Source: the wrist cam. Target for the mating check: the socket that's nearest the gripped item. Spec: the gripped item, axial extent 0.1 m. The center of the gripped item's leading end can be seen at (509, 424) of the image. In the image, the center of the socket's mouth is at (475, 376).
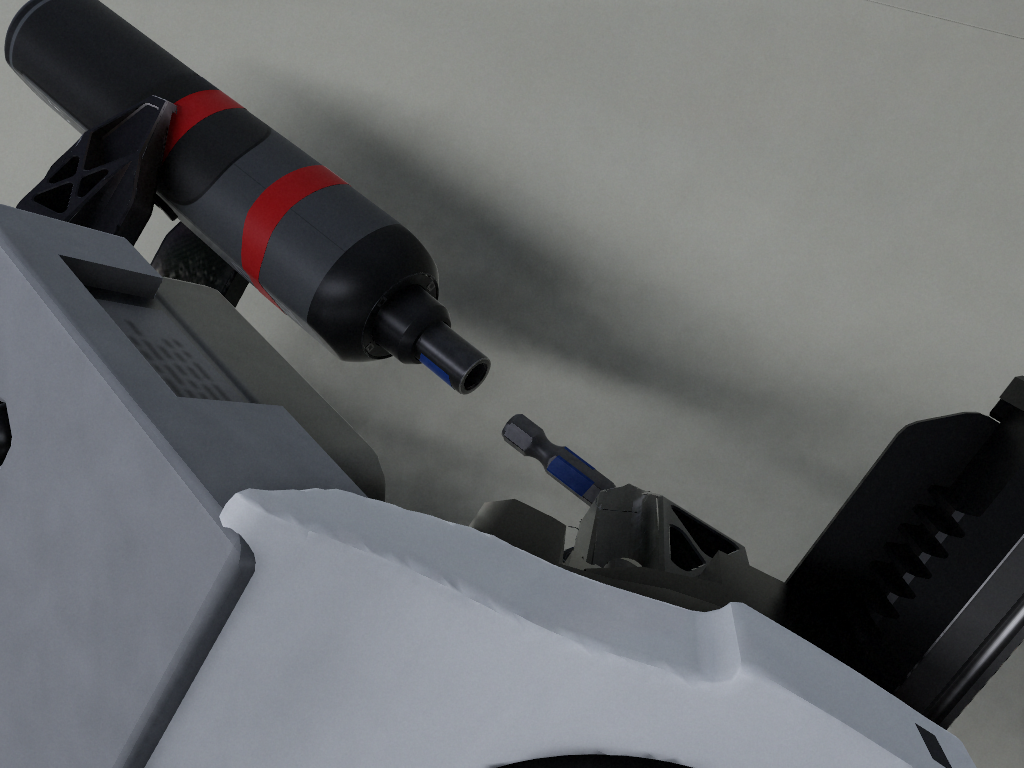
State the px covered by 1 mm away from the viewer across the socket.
1.9

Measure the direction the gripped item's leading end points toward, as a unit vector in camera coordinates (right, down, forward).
[-0.77, -0.57, 0.28]

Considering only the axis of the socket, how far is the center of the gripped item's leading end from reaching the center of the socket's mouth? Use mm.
15 mm

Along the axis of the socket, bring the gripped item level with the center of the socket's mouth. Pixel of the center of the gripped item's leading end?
(461, 384)

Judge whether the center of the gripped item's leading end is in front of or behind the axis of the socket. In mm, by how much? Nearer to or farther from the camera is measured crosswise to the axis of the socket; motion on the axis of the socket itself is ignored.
in front, 3 mm

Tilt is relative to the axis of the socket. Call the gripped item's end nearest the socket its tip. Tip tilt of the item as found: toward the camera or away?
As found, the tip is tilted 6.2° toward the camera.

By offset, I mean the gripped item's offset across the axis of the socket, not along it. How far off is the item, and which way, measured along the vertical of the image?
3 mm toward the bottom

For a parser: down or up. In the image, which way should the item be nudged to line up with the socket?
up
